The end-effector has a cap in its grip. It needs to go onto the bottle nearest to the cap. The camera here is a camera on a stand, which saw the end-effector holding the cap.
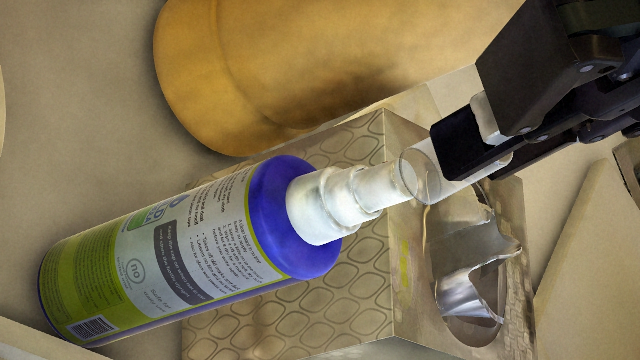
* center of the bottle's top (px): (405, 178)
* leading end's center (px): (420, 176)
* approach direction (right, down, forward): [-0.75, 0.28, 0.60]
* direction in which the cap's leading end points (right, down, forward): [-0.68, 0.37, 0.63]
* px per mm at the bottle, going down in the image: 2.7
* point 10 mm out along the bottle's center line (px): (427, 170)
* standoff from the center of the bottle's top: 4 mm
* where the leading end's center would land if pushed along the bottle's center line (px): (411, 179)
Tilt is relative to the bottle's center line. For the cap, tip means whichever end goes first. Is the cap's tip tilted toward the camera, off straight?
No.
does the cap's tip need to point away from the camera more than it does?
no
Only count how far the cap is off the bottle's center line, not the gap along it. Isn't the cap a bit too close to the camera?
No
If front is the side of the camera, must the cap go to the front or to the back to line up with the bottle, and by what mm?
To the front, 4 mm.
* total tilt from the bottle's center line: 6.6 deg
